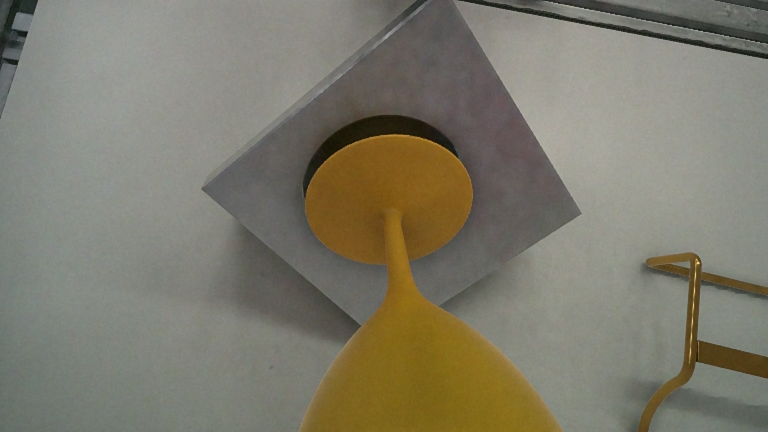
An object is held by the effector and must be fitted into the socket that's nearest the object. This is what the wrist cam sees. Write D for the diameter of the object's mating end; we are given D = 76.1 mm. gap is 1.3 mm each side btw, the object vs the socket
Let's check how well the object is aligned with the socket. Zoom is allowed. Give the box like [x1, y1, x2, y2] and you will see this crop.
[130, 0, 550, 420]
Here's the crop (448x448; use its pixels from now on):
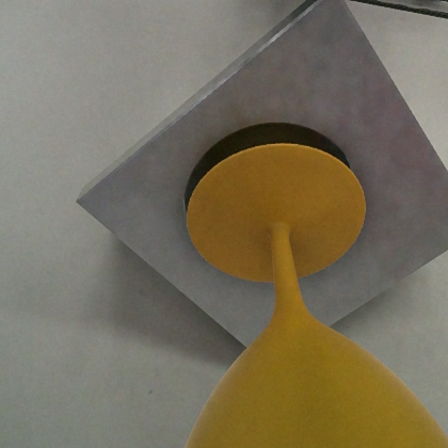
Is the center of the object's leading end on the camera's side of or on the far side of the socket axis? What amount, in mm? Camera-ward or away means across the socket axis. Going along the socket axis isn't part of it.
camera's side, 0.1 mm
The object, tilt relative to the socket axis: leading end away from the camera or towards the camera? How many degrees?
towards, 10°
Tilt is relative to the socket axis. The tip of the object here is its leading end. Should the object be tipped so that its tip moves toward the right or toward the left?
Its tip should move toward the left.
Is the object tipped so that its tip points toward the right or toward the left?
Its tip points toward the right.
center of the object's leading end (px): [276, 219]
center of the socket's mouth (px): [272, 207]
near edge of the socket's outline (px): [250, 125]
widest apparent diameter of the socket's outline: 176 px
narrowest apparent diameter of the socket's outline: 154 px
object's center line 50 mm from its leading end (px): [290, 311]
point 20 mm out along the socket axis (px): [278, 230]
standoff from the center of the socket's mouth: 11.2 mm
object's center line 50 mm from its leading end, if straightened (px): [296, 291]
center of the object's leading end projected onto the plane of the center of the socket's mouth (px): [273, 207]
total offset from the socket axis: 0.4 mm
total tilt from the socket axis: 11°
